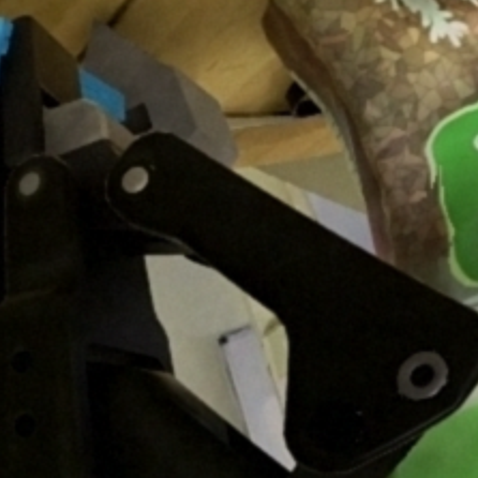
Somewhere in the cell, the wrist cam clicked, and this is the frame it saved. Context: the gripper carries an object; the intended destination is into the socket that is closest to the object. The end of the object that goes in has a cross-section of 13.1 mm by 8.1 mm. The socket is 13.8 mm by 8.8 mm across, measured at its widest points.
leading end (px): [103, 112]
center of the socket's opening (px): [128, 124]
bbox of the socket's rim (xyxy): [103, 101, 153, 147]
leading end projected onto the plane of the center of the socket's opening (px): [120, 121]
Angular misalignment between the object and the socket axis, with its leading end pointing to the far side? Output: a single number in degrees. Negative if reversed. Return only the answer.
+0.5
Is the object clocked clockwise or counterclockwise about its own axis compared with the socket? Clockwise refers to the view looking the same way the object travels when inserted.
clockwise
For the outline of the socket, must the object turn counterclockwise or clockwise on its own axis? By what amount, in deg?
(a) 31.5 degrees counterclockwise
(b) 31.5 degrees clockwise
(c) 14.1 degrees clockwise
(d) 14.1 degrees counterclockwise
d
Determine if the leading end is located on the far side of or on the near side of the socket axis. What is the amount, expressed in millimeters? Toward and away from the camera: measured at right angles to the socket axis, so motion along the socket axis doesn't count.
2.7 mm to the far side
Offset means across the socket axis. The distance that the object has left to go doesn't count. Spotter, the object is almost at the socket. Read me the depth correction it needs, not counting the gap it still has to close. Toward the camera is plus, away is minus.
+2.7 mm
